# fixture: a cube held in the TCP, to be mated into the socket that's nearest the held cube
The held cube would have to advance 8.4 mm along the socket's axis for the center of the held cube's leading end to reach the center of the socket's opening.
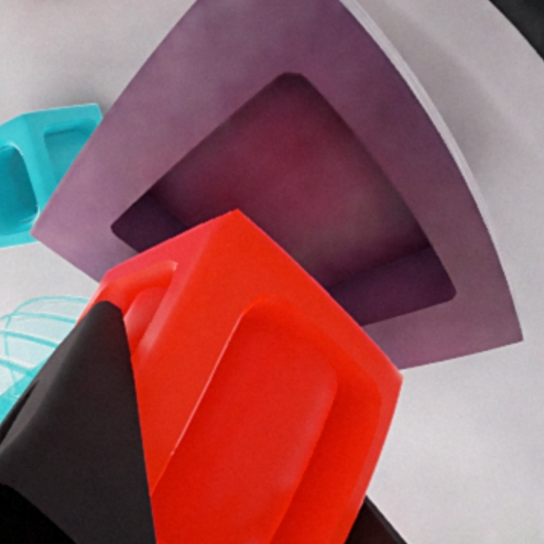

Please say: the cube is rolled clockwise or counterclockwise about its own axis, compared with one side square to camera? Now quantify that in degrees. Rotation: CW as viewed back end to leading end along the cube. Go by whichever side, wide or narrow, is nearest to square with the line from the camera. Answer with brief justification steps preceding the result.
Across its leading end, its midline runs from (153, 242) to (317, 369)
Square to the camera, that would run from (141, 268) to (356, 363)
So it's rolled about 34° clockwise
Final answer: clockwise, 34°
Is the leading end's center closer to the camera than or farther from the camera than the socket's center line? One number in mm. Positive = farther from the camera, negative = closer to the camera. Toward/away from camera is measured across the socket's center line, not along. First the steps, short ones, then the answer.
Leading end at (249, 315), socket at (280, 258)
Gap along the axis ≈ 8.4 mm
Pushed straight in, it lands at (258, 279)
Its miss has a component of 26.2 px farther from the camera
Scale that way ≈ 3.46 px/mm
Offset = 26.2 / 3.46 = 7.6 mm
Final answer: 7.6
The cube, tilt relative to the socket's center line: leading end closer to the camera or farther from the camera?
closer
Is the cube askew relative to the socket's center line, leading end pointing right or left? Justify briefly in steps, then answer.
Leading end at (249, 315)
30 mm back along its center line: (174, 470)
If it were straight, that would be at (195, 478)
The difference has a component of 25.0 px left
At about 6.35 px/mm, that's 25.0 / 6.35 = 3.9 mm
Its back end leans asin(3.9 / 30) = 7° that way, so its leading end points right
Final answer: right
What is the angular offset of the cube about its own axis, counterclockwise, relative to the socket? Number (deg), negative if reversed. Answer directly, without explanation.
0
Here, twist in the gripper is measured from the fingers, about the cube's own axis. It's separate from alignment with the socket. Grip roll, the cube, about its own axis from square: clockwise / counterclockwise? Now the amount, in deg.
clockwise, 1°
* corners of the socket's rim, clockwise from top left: (106, 229), (292, 63), (460, 297), (266, 350)
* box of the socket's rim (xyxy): [106, 63, 460, 350]
